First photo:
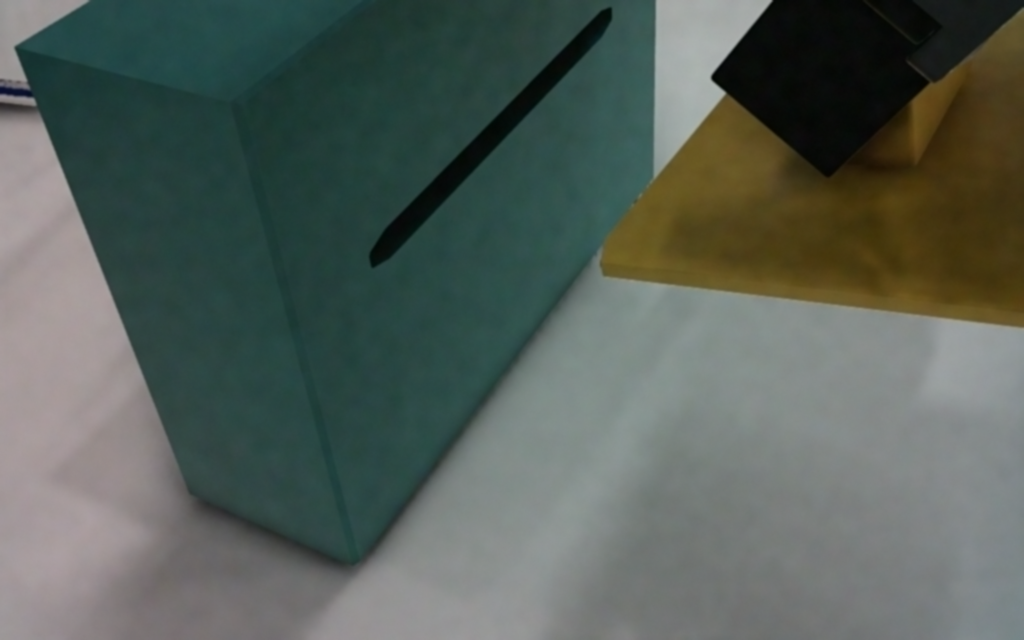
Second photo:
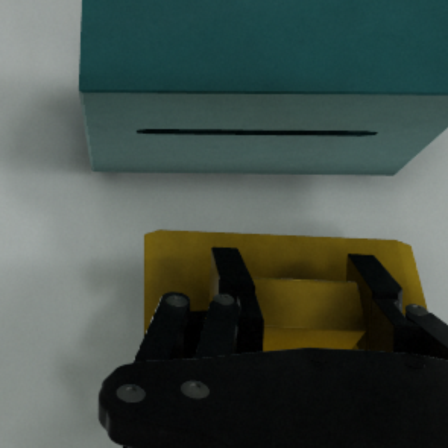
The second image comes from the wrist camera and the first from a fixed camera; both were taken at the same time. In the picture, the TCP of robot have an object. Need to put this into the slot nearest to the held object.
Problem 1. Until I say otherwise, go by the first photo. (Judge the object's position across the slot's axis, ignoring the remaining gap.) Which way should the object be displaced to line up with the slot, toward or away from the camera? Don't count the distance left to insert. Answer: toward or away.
away
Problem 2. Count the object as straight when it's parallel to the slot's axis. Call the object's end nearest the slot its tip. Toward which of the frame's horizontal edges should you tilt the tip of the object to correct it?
Toward the top edge
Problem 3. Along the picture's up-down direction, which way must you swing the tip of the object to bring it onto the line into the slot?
Upward
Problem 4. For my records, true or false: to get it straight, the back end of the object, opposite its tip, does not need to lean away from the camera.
False
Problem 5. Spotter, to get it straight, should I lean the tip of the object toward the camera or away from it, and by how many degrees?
Toward the camera, 7.7°
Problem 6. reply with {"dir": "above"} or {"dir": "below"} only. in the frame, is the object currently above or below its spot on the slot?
{"dir": "above"}
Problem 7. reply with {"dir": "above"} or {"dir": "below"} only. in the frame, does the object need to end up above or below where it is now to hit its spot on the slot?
{"dir": "below"}
